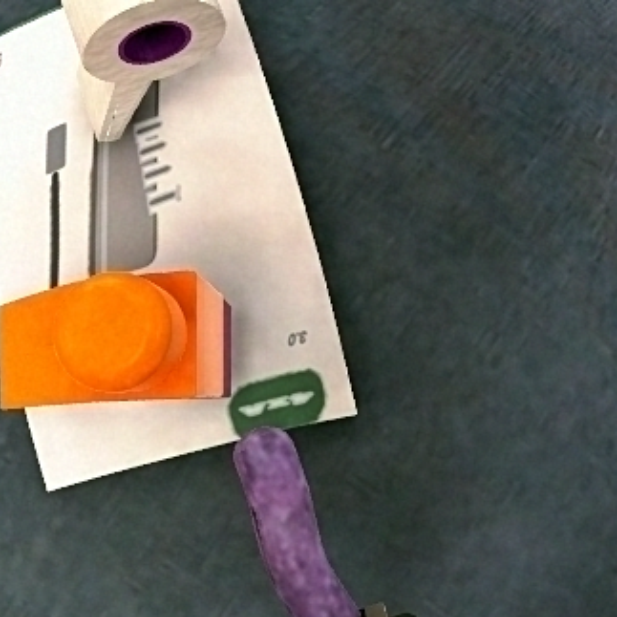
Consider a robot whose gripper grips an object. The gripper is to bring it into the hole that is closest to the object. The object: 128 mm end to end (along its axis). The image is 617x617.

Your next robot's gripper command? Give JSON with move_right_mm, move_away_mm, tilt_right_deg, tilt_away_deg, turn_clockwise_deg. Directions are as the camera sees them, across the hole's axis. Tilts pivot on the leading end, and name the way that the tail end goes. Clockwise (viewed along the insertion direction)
{"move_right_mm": 7.6, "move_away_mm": 5.0, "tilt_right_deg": 0, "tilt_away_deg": -1, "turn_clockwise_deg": 0}
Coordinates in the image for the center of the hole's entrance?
[154, 43]
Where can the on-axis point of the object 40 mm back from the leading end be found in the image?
[305, 582]
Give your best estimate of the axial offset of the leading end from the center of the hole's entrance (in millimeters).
114.9 mm
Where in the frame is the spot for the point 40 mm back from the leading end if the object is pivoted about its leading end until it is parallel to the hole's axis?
[304, 583]
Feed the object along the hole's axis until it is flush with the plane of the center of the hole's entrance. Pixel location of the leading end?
[123, 43]
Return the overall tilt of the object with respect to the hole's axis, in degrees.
1 degree
